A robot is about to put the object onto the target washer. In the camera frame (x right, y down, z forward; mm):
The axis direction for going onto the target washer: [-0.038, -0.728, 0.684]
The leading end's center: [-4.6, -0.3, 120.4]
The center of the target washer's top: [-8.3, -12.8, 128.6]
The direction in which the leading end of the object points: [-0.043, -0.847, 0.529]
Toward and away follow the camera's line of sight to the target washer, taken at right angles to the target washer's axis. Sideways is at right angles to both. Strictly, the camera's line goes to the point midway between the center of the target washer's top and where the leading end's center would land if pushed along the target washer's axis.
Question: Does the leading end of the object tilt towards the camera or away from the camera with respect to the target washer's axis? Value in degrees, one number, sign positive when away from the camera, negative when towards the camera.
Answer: -11
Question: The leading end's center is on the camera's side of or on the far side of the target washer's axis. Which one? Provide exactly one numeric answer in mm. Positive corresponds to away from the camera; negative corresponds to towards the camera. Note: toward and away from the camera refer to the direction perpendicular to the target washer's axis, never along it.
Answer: 2.4
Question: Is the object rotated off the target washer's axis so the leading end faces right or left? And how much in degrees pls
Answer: 1° left
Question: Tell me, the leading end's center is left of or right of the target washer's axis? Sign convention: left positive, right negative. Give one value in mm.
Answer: -3.2
